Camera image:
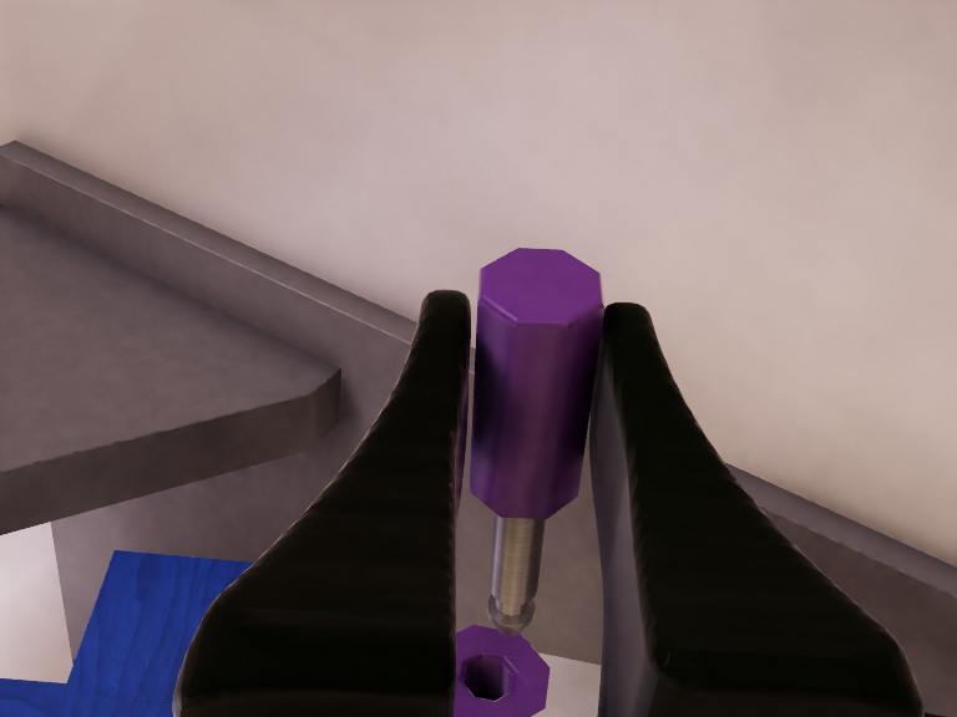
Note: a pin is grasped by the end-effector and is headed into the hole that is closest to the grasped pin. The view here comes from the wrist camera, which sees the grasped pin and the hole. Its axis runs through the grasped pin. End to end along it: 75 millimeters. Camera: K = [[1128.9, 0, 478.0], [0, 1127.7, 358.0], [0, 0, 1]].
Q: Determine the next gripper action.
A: Swing the pin's back end 3° right and 7° away from the camera, pivoting on its leading end. Shift the pin 2.0 mm left. Then slide it straight in.
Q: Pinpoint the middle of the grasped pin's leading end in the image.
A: (509, 627)
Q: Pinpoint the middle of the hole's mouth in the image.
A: (488, 676)
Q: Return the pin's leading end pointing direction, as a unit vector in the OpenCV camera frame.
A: [-0.04, 0.74, 0.67]
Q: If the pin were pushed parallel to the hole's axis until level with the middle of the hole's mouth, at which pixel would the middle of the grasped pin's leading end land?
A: (499, 678)
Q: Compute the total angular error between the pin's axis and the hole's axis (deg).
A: 7°
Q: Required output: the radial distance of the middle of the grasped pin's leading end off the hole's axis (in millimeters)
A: 2.0 mm
